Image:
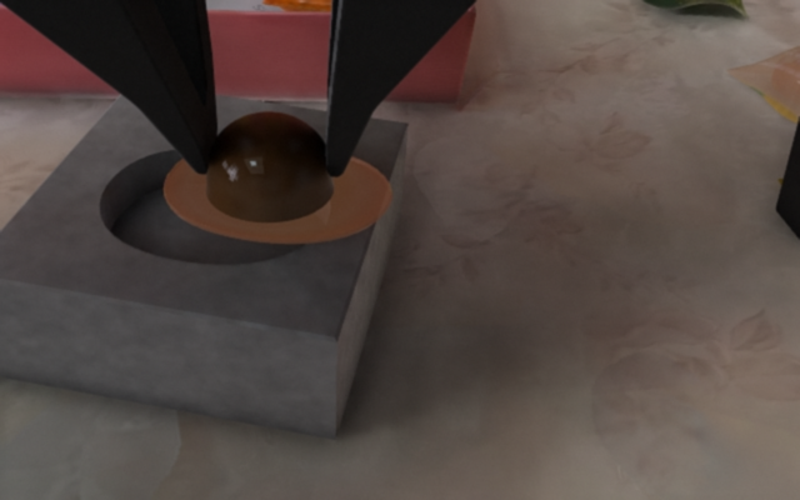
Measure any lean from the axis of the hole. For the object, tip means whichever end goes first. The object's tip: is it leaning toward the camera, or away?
toward
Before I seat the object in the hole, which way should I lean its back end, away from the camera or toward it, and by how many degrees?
Toward the camera, by 5 degrees.
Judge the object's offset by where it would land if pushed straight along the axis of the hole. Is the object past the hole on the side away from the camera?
No
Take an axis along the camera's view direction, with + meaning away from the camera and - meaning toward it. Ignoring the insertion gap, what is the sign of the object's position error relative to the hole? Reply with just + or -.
-
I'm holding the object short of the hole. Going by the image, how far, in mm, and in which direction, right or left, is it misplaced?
14 mm, right
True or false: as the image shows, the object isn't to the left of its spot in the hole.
True
